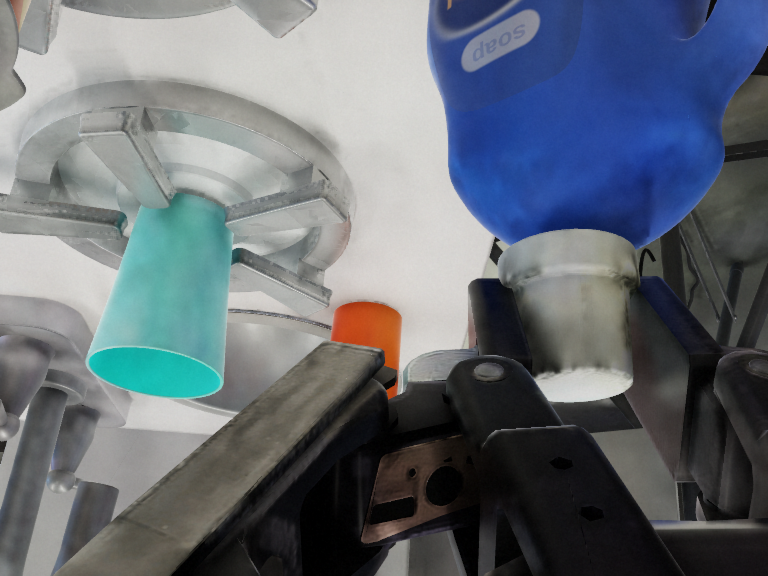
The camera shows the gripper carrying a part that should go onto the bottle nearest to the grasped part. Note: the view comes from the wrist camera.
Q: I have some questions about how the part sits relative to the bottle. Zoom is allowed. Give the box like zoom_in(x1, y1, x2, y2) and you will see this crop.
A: zoom_in(440, 160, 710, 430)
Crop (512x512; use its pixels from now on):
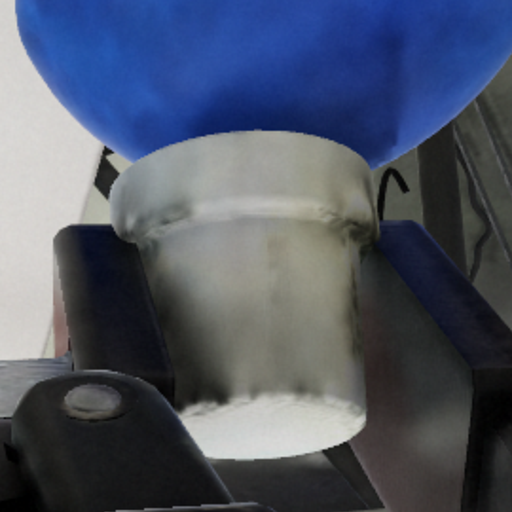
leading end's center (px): [239, 188]
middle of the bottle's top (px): [295, 162]
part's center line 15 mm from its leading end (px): [250, 331]
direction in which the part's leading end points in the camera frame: [0.01, -0.91, 0.40]
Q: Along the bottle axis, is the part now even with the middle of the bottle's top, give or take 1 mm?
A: no
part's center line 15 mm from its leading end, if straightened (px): [243, 326]
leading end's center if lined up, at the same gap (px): [297, 203]
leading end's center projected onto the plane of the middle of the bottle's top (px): [237, 147]
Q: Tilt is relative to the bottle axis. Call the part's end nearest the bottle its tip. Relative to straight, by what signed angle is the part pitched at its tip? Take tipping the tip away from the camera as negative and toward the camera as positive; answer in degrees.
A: +5°
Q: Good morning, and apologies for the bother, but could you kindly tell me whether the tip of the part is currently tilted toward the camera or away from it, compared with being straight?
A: Toward
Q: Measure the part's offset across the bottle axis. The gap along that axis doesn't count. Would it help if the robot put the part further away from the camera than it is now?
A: Yes
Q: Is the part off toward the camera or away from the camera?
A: toward the camera
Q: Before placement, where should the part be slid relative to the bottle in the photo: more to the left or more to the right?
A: It should be slid more to the right.
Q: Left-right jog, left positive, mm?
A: -5.6 mm
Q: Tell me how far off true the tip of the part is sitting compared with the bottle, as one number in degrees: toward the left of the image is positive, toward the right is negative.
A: 2°
